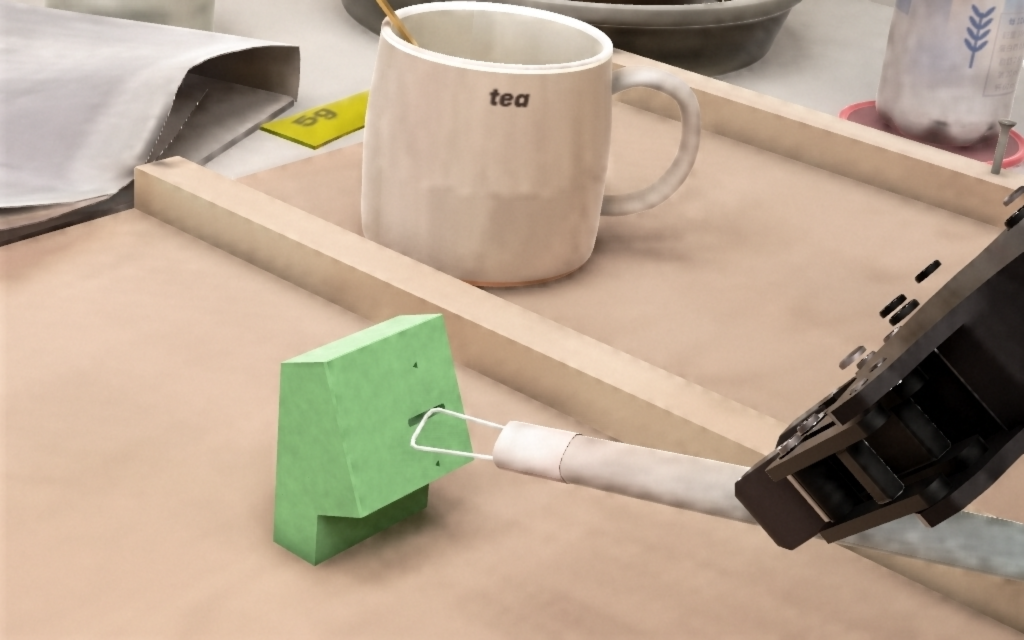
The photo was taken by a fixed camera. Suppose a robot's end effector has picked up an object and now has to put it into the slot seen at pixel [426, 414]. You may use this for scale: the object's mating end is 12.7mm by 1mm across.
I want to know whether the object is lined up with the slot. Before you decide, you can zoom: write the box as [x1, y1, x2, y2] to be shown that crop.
[360, 340, 590, 570]
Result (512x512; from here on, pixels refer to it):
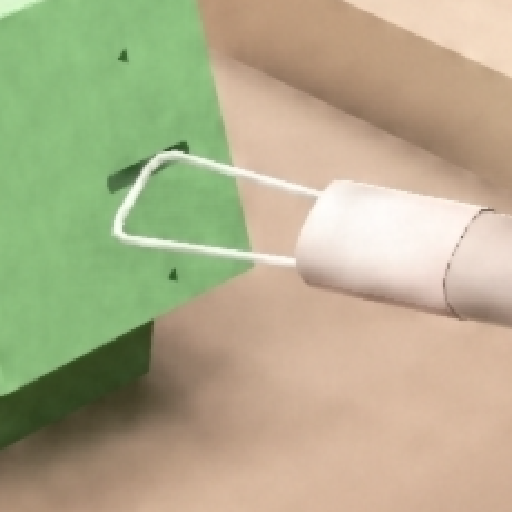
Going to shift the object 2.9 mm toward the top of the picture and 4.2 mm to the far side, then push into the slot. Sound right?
Not yet. Swing the object's back end 8 degrees toward the top of the picture and 5 degrees to the near side, pivoting on its leading end. Roll it 36 degrees clockwise, as seen from its back end. Then make that move, and push it straight in.
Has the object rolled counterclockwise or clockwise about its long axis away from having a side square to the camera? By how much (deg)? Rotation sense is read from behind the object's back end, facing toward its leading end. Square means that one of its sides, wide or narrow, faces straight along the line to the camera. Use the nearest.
28 degrees clockwise
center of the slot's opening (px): [148, 166]
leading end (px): [130, 192]
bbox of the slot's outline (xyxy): [105, 139, 191, 195]
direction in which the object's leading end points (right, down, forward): [-0.79, -0.12, 0.61]
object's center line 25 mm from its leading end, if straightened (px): [294, 195]
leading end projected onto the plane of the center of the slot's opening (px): [122, 192]
